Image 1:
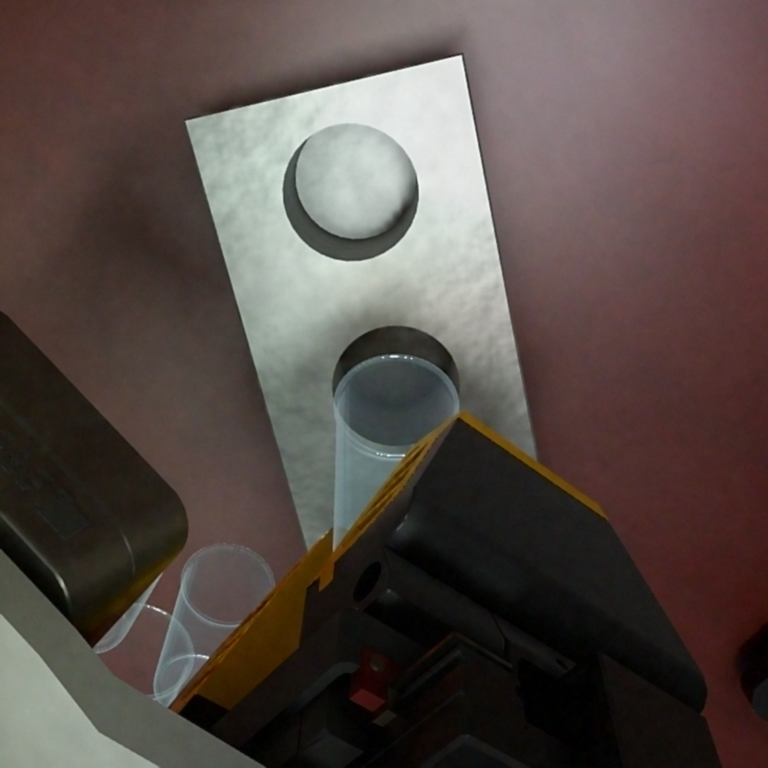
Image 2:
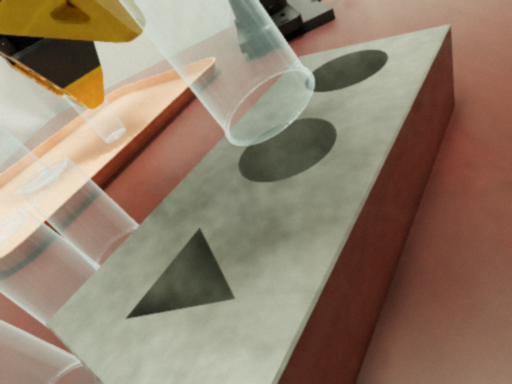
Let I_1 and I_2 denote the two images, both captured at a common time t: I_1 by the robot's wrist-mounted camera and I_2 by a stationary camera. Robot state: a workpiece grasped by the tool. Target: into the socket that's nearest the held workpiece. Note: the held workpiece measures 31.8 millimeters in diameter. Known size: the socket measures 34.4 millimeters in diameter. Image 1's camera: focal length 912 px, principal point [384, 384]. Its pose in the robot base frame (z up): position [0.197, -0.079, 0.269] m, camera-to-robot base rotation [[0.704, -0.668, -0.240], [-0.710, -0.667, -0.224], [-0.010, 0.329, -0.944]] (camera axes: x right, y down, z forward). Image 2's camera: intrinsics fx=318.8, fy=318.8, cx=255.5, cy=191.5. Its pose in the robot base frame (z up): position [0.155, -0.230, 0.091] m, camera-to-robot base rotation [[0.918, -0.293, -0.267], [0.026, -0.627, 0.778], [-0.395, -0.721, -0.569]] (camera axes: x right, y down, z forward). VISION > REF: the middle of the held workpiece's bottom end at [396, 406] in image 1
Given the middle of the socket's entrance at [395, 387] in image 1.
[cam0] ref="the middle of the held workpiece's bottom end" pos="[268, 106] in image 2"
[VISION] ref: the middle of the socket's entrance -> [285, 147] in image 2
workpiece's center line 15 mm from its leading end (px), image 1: [394, 442]
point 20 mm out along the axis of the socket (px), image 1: [396, 413]
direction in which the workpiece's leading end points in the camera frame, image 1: [0.03, -0.55, 0.84]
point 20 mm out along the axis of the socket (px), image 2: [262, 93]
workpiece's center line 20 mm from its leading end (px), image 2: [228, 53]
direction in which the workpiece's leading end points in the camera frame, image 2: [0.56, 0.55, 0.62]
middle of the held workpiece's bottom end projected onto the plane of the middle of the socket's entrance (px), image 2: [285, 147]
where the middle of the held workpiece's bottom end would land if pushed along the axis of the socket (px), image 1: [396, 386]
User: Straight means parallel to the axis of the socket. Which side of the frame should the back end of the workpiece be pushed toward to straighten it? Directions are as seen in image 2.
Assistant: Right
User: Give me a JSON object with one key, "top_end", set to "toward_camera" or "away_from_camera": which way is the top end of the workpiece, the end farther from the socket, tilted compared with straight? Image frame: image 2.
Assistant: {"top_end": "toward_camera"}
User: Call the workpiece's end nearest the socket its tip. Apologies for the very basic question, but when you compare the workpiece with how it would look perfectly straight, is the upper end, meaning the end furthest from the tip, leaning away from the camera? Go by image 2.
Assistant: No
